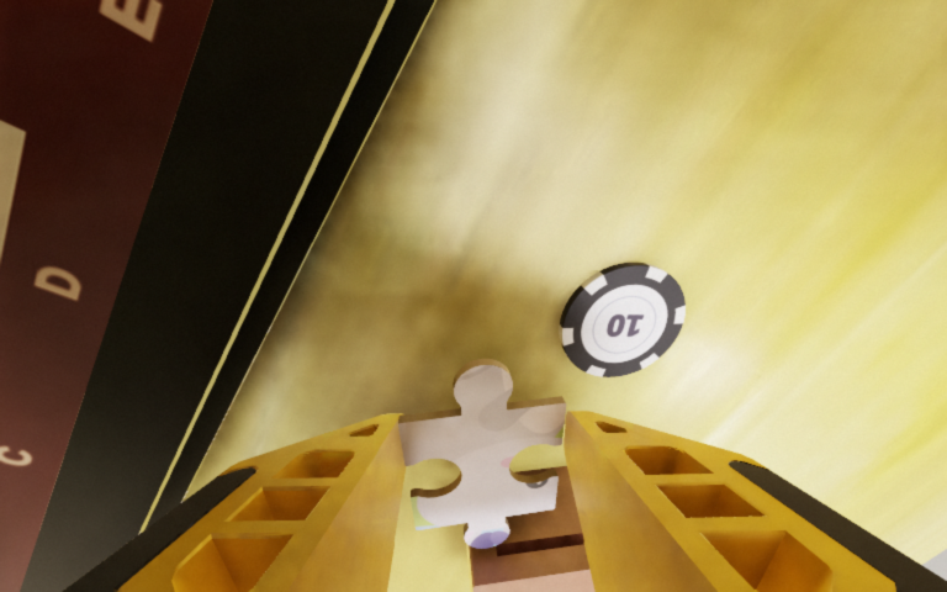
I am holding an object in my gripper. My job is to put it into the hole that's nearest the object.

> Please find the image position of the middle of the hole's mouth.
(561, 541)
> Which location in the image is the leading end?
(486, 544)
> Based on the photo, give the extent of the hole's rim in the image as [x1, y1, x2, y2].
[495, 527, 627, 556]
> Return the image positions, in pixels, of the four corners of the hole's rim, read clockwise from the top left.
(495, 544), (622, 527), (627, 538), (497, 556)
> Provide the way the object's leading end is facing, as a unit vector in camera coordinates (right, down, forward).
[0.03, 0.89, 0.45]
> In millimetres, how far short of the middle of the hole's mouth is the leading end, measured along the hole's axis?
2.8 mm
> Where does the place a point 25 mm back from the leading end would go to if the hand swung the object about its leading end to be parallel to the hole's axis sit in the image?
(485, 490)
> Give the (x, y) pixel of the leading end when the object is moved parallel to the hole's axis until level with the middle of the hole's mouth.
(486, 549)
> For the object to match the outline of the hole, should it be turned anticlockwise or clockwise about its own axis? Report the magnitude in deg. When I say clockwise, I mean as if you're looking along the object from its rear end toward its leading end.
1° clockwise
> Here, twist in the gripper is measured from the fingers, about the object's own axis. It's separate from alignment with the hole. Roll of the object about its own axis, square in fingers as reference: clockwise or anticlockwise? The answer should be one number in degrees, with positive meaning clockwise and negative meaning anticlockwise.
-7
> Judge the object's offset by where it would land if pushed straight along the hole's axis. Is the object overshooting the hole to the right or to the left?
left
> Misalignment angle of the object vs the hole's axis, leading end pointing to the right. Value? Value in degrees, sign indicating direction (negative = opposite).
0
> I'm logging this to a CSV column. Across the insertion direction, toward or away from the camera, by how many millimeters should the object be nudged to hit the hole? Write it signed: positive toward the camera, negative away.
-6.2
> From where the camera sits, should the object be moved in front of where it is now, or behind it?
behind
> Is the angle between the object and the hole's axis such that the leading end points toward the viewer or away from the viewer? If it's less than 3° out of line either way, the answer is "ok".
ok
